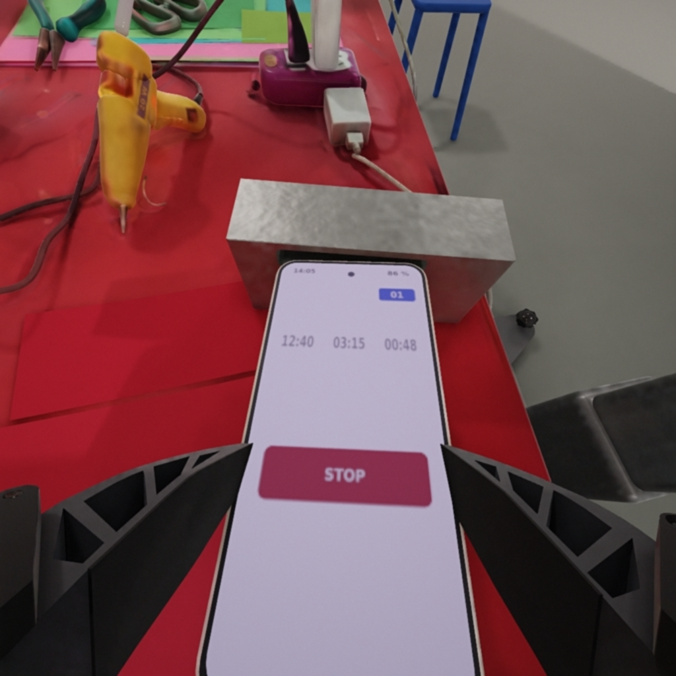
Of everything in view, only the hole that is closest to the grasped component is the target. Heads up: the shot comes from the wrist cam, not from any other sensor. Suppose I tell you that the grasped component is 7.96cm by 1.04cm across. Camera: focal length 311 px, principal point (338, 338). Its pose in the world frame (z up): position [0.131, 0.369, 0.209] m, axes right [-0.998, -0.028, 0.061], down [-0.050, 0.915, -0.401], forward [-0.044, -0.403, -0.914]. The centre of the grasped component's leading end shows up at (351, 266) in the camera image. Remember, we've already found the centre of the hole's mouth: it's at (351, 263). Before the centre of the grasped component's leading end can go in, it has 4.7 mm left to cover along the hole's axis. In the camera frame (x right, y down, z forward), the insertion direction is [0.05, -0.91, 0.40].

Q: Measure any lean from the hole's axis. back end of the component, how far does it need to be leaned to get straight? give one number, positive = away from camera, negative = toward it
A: +9°
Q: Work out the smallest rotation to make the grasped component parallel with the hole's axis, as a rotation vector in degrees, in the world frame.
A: [-9, 0, 1]
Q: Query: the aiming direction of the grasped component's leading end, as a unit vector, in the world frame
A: [-0.03, -0.99, -0.15]
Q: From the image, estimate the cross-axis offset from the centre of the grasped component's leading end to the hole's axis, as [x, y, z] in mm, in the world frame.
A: [-0.3, 0.0, -3.3]
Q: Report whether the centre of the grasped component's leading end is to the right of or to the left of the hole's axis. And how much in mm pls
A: left, 0.1 mm
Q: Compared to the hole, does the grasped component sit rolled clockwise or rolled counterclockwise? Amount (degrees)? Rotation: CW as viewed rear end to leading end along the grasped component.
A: counterclockwise, 4°
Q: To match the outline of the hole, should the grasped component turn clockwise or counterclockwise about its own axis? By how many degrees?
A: clockwise, 4°
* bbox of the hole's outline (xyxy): [275, 249, 429, 276]
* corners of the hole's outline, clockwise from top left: (275, 249), (429, 260), (420, 276), (278, 266)
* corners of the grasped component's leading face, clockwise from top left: (288, 258), (415, 261), (411, 274), (290, 271)
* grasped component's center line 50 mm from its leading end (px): (348, 343)
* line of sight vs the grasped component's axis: 45°
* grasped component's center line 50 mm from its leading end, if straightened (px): (348, 350)
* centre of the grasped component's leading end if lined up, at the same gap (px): (351, 270)
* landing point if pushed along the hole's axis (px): (351, 259)
